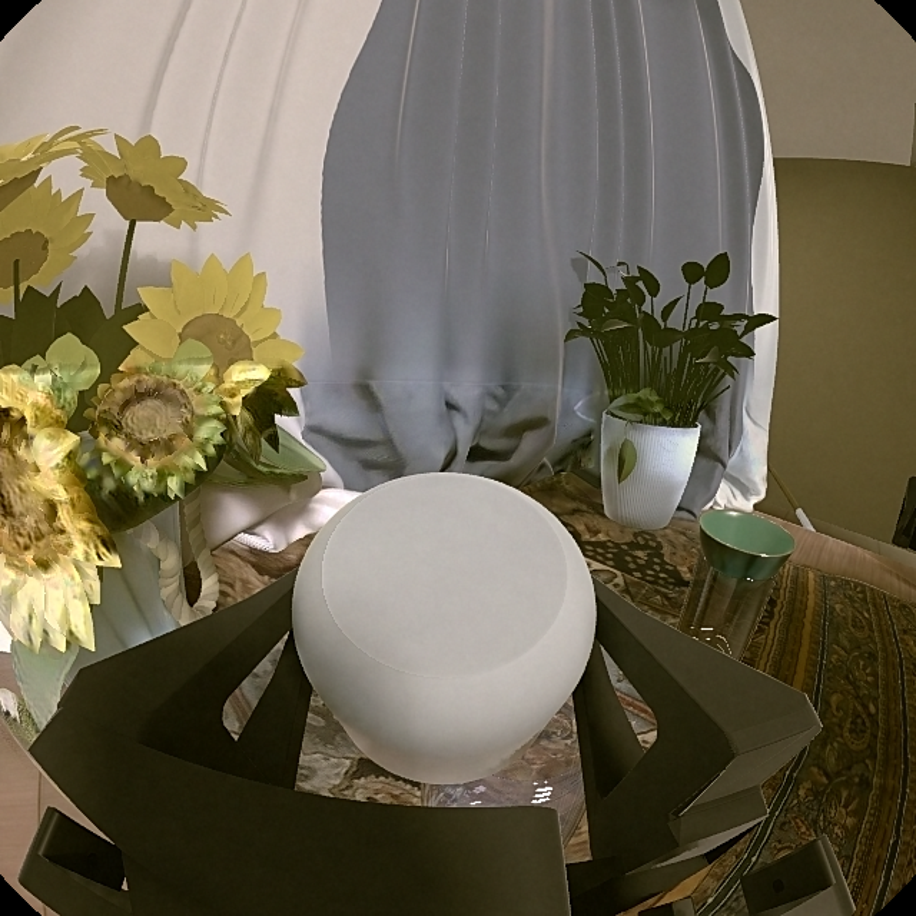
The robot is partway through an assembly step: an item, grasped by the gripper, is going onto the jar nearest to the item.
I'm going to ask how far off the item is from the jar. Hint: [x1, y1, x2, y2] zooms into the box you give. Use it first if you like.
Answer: [260, 386, 790, 916]
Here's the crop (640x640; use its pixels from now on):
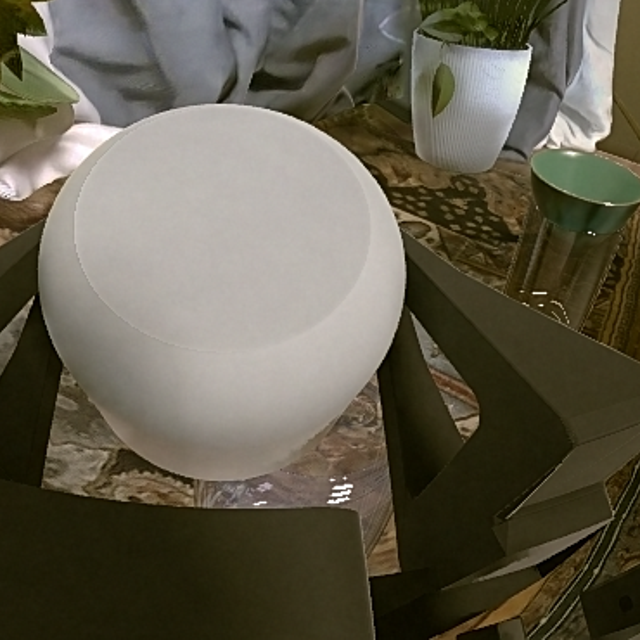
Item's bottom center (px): [220, 351]
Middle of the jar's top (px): [316, 398]
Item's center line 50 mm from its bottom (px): [221, 262]
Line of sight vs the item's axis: 19 deg
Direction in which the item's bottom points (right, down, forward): [-0.03, 0.75, 0.66]
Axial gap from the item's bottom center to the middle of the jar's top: 0.0180 m
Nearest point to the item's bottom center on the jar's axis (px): [325, 356]
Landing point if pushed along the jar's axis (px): [219, 393]
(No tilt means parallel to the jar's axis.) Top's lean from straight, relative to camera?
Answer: 25° toward the camera.
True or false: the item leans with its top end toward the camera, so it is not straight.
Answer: True
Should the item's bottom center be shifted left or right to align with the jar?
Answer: Right
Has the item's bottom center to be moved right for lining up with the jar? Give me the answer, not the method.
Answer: Yes
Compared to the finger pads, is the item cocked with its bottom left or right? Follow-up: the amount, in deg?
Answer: 0 deg
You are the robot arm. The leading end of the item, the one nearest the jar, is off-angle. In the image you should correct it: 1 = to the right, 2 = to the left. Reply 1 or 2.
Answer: 1
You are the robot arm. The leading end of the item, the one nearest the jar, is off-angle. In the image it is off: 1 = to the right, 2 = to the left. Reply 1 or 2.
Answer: 2
